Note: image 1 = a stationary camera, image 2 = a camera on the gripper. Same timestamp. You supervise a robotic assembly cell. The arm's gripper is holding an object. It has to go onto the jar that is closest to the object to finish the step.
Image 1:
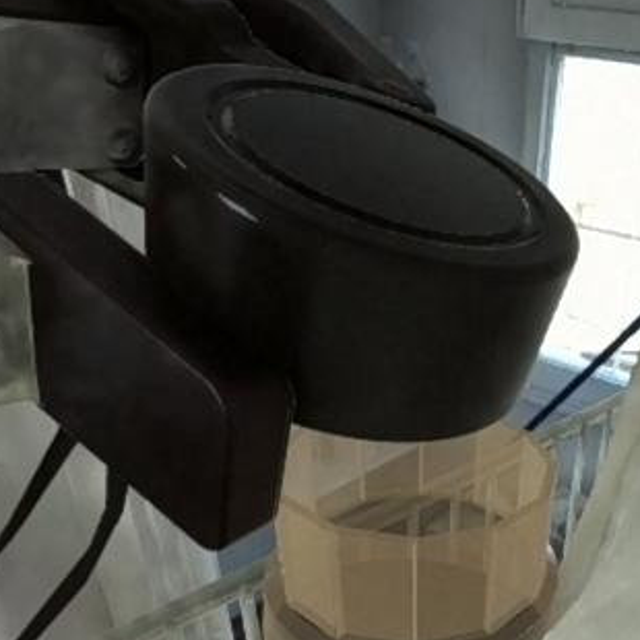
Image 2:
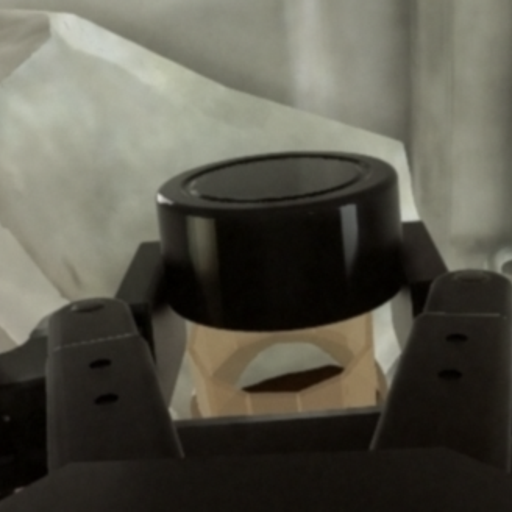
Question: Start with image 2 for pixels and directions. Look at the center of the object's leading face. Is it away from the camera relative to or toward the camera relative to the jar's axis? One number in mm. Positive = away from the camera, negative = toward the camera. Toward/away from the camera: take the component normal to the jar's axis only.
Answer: -7.6
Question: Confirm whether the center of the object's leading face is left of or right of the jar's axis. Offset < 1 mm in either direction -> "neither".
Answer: Right
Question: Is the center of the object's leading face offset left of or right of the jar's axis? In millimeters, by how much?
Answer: 1.9 mm right
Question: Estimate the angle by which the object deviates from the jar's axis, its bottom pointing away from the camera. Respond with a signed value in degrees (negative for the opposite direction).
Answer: -17
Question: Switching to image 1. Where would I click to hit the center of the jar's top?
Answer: x=416, y=459
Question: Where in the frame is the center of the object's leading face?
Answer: x=356, y=324
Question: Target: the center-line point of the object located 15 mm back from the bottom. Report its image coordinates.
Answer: x=381, y=208
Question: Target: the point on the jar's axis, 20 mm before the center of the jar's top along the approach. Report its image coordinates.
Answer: x=416, y=314
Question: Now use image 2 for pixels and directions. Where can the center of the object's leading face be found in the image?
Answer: x=285, y=283
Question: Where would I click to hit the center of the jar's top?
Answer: x=281, y=329
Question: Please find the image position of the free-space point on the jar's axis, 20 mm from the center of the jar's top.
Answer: x=271, y=248
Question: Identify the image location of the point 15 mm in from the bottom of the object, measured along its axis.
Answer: x=278, y=205
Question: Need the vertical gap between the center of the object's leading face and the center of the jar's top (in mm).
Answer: 17.3
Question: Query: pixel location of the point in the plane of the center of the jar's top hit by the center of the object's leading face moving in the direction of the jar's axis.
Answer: x=293, y=354
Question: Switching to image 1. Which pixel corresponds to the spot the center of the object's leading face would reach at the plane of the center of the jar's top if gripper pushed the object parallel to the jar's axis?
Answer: x=363, y=447
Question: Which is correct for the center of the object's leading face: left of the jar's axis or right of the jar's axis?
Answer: Left
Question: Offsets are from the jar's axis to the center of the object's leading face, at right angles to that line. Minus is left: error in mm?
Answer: -7.0 mm
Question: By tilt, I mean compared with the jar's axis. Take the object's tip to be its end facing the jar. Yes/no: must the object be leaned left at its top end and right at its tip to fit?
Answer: yes
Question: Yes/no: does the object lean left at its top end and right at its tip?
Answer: no
